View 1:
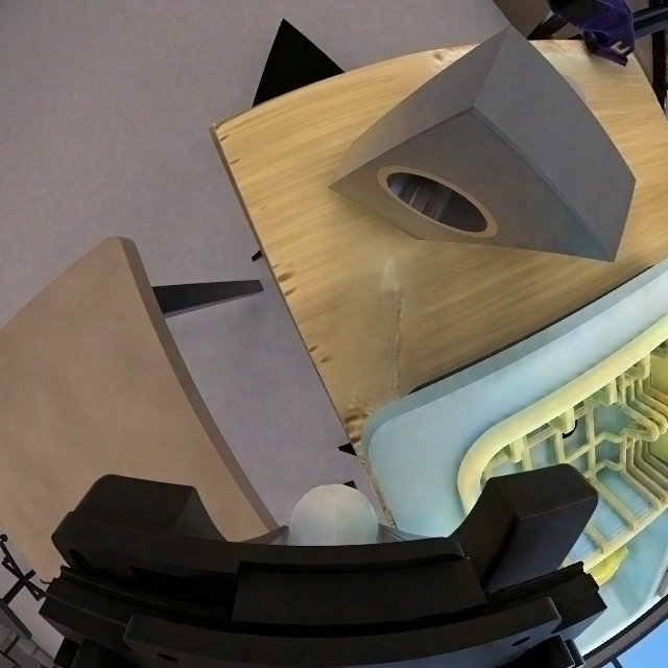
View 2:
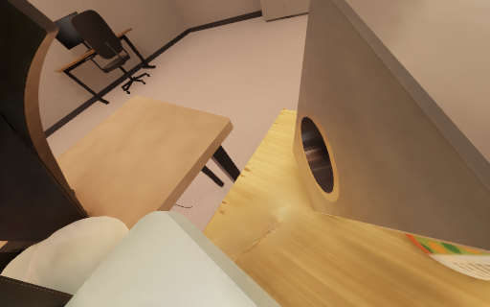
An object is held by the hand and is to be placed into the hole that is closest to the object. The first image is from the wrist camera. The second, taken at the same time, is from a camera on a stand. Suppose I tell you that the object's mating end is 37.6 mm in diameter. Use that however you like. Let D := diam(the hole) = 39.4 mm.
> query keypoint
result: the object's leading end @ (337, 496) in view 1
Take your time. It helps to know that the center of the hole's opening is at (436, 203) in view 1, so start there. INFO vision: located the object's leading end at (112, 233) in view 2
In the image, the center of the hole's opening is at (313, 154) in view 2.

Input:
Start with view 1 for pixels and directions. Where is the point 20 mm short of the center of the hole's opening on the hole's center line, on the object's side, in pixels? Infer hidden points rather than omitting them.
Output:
(412, 252)
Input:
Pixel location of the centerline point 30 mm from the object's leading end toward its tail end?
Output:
(333, 541)
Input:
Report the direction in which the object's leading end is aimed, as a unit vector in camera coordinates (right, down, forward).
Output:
[0.05, -0.96, -0.27]
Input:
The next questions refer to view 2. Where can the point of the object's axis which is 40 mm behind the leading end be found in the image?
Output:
(56, 277)
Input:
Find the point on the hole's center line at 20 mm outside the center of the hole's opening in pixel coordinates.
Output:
(275, 164)
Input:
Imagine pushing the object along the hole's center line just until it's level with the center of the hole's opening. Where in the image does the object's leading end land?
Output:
(333, 186)
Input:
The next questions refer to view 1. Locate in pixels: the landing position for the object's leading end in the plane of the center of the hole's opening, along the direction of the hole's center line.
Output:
(484, 229)
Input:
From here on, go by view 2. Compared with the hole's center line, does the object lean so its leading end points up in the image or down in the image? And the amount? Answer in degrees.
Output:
Up, 24°
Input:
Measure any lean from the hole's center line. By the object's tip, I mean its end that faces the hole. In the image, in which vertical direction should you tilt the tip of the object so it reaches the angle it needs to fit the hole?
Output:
Down
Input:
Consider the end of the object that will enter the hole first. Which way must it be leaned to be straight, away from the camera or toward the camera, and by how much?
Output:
Toward the camera, 4°
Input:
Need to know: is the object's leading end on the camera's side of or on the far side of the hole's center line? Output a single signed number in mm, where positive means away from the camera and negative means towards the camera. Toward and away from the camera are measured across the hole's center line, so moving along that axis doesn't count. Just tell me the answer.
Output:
-11
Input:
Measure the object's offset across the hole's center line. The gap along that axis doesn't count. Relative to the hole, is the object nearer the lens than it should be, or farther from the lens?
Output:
Nearer
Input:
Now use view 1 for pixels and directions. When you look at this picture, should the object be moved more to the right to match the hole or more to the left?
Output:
left
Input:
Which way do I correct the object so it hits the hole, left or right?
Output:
left
